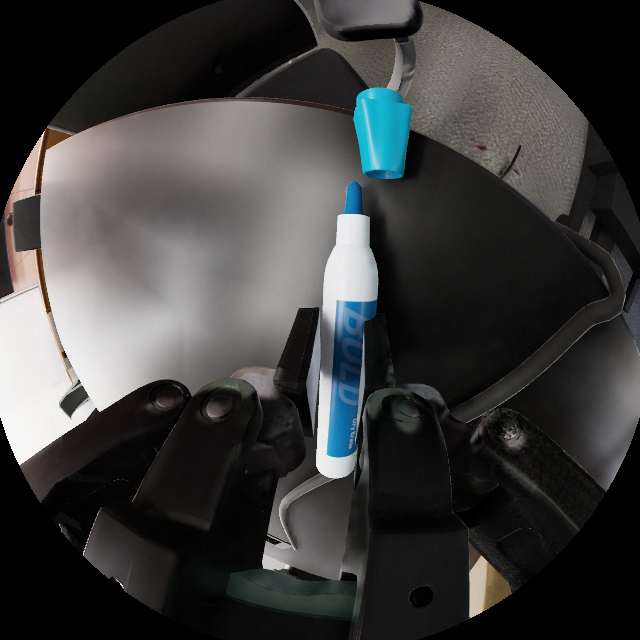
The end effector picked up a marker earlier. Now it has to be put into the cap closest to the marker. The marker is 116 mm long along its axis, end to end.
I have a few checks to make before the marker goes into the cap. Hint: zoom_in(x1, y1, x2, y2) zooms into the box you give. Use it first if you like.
zoom_in(270, 130, 430, 290)
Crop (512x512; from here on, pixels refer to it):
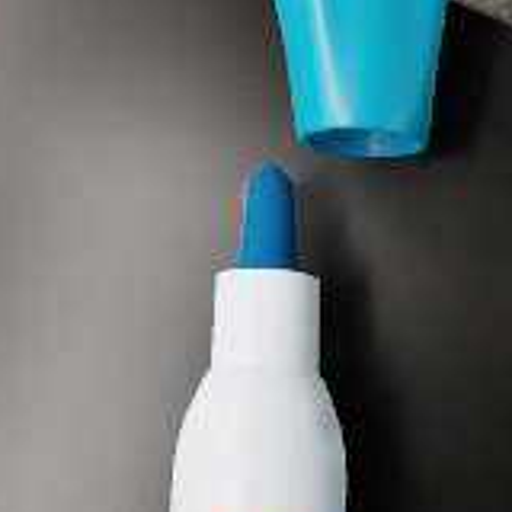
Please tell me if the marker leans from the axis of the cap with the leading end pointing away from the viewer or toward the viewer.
away
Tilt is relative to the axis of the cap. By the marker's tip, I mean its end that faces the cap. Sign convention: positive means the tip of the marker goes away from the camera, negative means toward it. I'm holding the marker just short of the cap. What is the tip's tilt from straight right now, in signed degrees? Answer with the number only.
7
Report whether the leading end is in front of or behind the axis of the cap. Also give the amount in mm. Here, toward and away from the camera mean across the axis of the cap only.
3.5 mm behind
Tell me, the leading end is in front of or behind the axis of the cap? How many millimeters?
3.5 mm behind
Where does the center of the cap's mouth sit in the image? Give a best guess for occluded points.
(362, 143)
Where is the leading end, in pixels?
(270, 166)
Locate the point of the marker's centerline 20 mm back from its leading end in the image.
(265, 357)
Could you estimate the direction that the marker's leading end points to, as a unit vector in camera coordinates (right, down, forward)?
[0.03, -0.96, -0.26]
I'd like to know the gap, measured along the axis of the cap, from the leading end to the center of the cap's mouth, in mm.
2.0
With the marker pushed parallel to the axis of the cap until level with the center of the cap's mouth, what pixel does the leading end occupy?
(270, 147)
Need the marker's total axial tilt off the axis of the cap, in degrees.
7
